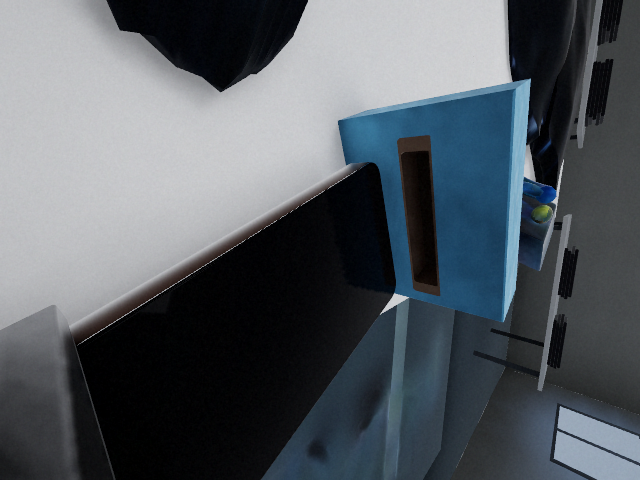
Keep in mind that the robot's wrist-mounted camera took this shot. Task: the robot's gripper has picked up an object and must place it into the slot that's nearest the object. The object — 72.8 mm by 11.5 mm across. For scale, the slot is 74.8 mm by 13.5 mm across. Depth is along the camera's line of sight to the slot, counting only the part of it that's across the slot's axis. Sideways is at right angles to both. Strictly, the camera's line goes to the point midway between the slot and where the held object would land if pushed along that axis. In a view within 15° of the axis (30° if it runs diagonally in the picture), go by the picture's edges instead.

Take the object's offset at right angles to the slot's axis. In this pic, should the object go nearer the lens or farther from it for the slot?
Nearer

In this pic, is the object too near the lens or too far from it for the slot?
Too far

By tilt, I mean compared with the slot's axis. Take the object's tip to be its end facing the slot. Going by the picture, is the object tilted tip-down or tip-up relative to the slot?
tip-up

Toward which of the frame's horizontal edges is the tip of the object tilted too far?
Toward the top edge

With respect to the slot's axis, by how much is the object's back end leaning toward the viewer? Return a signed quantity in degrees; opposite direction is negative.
1

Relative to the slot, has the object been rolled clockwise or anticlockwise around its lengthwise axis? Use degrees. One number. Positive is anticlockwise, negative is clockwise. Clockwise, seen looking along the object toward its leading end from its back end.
0

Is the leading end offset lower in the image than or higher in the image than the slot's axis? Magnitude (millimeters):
higher, 12.6 mm

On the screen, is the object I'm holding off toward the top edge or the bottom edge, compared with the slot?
top
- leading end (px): (378, 230)
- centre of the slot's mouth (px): (420, 224)
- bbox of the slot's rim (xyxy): [400, 150, 437, 286]
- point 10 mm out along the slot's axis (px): (412, 233)
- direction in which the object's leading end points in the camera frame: [0.59, -0.47, 0.65]
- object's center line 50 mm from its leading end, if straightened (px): (315, 285)
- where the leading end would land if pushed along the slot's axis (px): (394, 216)
